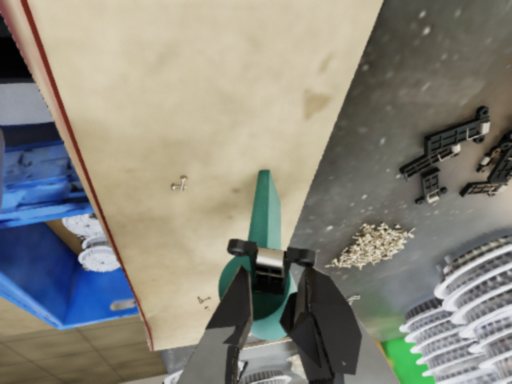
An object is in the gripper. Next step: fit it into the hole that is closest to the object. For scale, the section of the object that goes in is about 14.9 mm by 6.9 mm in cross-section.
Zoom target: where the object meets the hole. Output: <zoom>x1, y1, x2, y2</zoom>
<zoom>160, 190, 330, 360</zoom>
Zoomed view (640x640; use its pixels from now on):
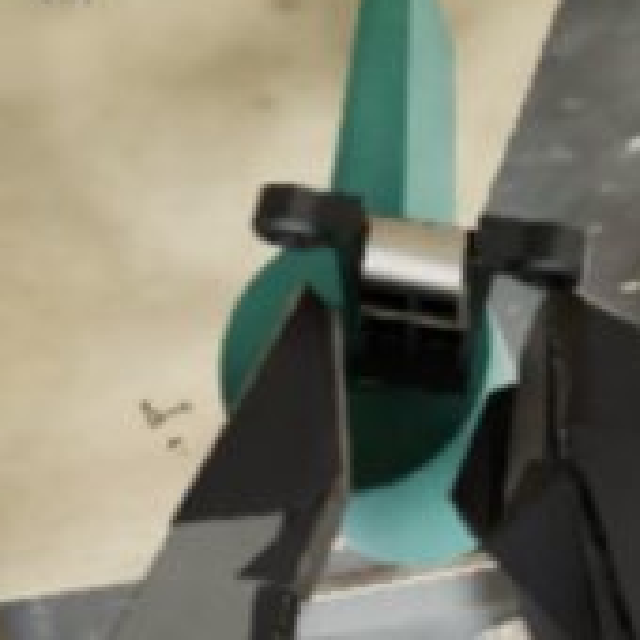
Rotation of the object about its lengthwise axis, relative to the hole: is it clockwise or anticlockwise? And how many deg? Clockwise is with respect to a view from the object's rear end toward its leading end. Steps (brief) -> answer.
Across its leading end, its midline runs from (353, 353) to (468, 372)
Matched to the hole, that would run from (352, 359) to (469, 366)
So it's rolled about 6° clockwise
Answer: Clockwise, 6°
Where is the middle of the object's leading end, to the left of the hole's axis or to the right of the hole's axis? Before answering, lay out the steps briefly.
Leading end at (410, 363), hole at (351, 345)
Gap along the axis ≈ 8.2 mm
Pushed straight in, it lands at (424, 385)
Its miss has a component of 72.3 px to the right
Scale that way ≈ 7.16 px/mm
Offset = 72.3 / 7.16 = 10.1 mm
Answer: Right
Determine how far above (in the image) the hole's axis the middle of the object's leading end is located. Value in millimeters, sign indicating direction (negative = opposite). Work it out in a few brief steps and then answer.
Leading end at (410, 363), hole at (351, 345)
Gap along the axis ≈ 8.2 mm
Pushed straight in, it lands at (424, 385)
Its miss has a component of 46.5 px toward the bottom of the picture
Scale that way ≈ 7.21 px/mm
Offset = 46.5 / 7.21 = 6.4 mm
Answer: -6.4
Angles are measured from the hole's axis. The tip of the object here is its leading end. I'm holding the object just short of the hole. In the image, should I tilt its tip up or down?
Down
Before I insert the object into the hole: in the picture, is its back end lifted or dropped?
Dropped
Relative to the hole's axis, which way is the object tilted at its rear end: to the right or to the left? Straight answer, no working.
Right
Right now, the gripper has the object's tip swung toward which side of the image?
Left
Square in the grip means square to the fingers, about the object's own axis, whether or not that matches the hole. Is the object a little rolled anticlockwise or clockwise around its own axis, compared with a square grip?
Clockwise
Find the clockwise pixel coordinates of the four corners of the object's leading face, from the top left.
(357, 327), (471, 345), (465, 400), (349, 380)
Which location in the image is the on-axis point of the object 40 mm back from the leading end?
(414, 273)
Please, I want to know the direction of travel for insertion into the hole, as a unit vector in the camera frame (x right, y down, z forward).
[0.26, 0.61, 0.75]
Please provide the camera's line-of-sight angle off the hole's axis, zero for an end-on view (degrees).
26°
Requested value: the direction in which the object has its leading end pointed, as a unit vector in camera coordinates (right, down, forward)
[0.03, 0.50, 0.87]
